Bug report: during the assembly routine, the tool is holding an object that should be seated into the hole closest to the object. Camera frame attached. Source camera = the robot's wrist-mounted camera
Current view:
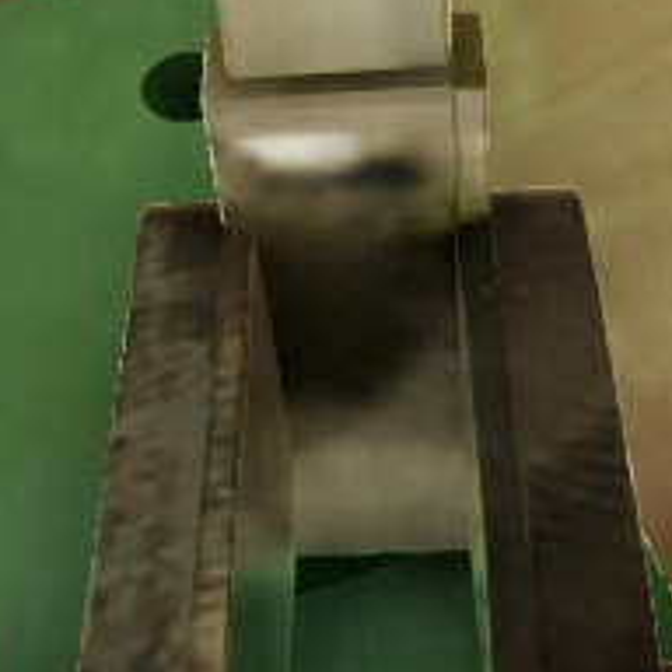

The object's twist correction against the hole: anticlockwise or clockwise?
The twist correction is anticlockwise.
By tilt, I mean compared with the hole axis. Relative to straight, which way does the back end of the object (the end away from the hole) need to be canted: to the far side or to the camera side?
Camera side
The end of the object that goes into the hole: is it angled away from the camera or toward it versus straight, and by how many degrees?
Toward the camera, 7°
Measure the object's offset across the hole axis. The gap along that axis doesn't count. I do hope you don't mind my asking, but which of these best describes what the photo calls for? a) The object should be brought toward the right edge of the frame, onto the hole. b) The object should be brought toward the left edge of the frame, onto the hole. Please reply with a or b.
b
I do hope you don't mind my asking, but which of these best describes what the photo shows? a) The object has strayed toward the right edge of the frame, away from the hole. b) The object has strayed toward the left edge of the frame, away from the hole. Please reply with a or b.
a
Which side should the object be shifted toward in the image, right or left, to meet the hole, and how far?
Left, 1.8 mm
